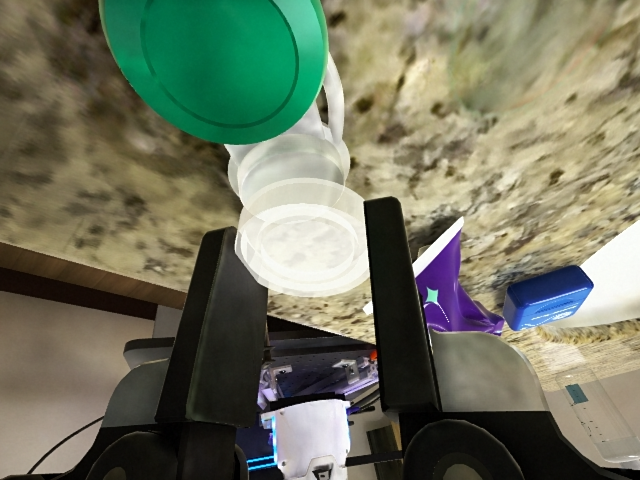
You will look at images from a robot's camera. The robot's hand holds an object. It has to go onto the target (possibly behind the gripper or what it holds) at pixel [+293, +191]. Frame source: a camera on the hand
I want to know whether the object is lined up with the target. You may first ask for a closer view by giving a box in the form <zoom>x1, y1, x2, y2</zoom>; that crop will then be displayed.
<zoom>180, 90, 400, 310</zoom>
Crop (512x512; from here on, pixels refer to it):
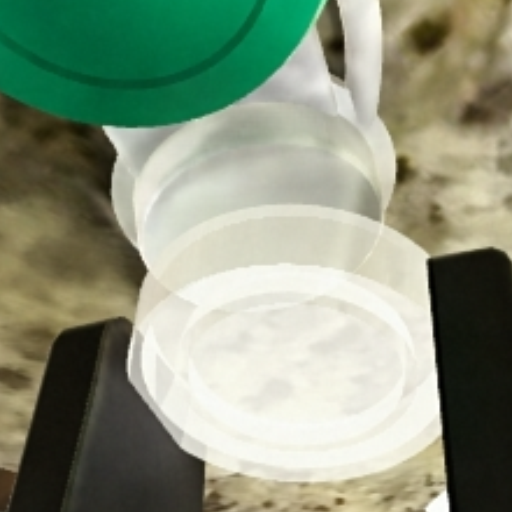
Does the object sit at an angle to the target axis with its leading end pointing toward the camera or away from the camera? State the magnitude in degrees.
Away, 6 degrees
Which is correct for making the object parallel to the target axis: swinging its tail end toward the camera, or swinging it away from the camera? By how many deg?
Away, 6 degrees
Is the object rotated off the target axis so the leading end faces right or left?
Right
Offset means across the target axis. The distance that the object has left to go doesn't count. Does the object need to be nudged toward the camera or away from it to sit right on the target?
Toward it
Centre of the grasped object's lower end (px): (299, 334)
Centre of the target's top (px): (264, 236)
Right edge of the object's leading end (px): (461, 326)
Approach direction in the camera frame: [-0.17, -0.78, 0.60]
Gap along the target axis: 12.4 mm
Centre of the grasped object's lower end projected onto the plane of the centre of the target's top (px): (283, 248)
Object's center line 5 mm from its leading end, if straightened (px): (307, 374)
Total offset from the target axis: 2.9 mm
